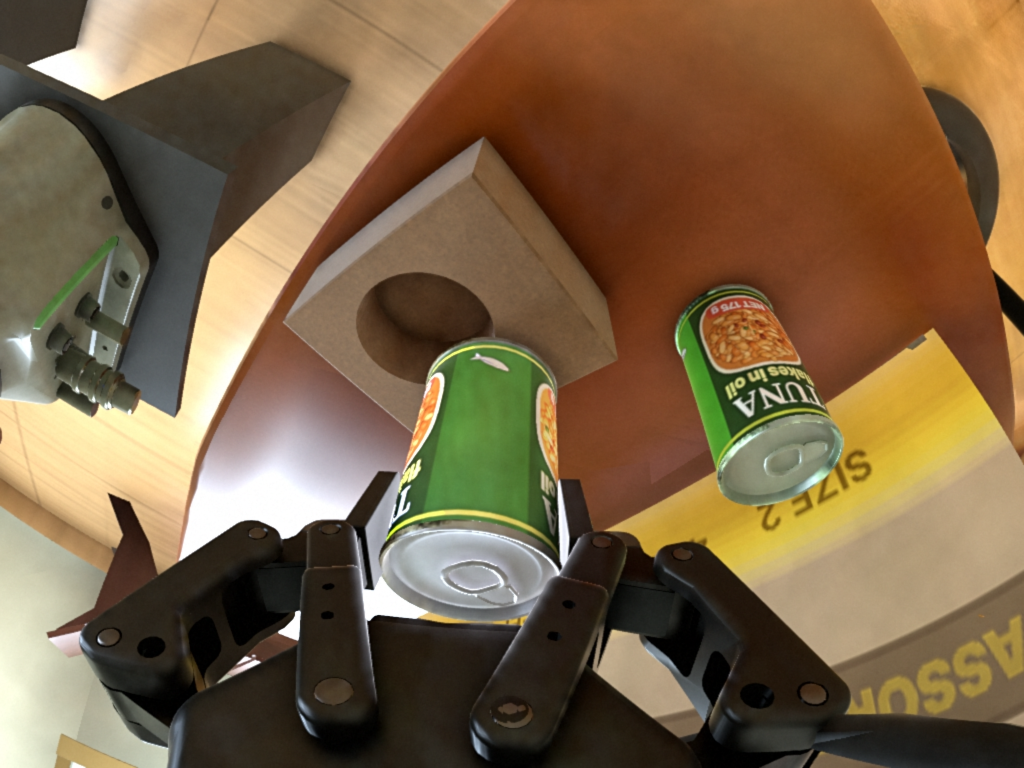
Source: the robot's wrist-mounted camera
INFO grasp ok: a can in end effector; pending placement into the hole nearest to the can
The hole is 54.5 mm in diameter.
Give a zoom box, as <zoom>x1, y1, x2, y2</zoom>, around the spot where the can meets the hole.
<zoom>200, 160, 770, 730</zoom>
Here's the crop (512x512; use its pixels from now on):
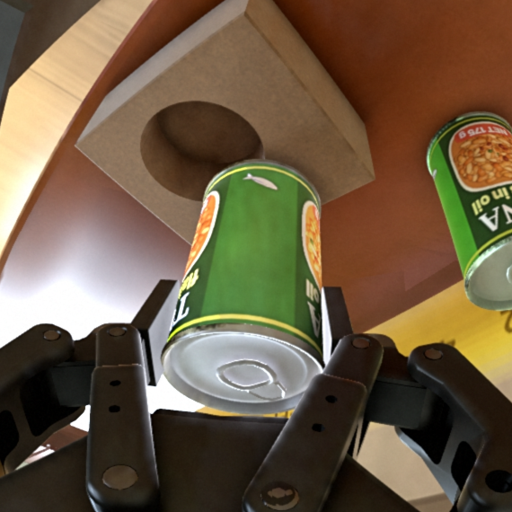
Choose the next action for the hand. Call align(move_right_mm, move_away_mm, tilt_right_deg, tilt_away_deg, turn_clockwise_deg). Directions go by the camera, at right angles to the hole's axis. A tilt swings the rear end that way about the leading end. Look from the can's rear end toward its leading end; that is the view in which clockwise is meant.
align(-30.3, -20.9, 2, 6, 0)
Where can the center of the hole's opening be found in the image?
(201, 155)
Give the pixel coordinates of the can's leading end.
(261, 208)
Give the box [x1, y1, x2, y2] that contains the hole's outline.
[140, 100, 264, 201]
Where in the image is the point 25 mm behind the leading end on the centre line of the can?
(257, 245)
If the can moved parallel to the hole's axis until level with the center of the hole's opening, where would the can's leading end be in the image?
(262, 202)
